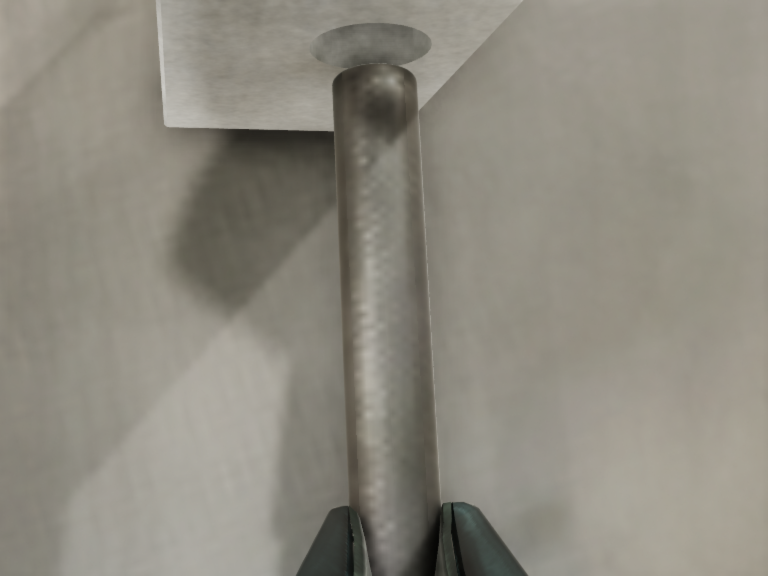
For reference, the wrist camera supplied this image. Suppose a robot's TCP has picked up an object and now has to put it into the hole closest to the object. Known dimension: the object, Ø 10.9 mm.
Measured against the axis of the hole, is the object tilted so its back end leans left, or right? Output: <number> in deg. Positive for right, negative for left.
0

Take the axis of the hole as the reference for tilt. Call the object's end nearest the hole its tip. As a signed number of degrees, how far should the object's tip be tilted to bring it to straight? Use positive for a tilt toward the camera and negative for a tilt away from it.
+5°

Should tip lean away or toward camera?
toward

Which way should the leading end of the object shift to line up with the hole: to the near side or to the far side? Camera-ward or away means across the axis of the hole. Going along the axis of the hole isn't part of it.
Near side

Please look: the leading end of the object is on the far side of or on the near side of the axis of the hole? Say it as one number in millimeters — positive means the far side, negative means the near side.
2.6

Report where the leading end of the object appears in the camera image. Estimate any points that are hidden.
(374, 78)

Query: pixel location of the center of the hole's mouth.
(370, 47)

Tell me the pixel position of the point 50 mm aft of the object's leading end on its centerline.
(393, 477)

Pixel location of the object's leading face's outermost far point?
(374, 95)

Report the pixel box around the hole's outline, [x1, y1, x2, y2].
[309, 22, 431, 69]

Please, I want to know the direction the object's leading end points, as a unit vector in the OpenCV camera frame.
[-0.05, -0.99, 0.16]

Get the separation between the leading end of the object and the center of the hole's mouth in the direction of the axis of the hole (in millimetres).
3.1 mm

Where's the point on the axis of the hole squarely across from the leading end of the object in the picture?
(371, 71)

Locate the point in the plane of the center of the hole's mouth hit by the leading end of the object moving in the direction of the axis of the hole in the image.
(373, 55)
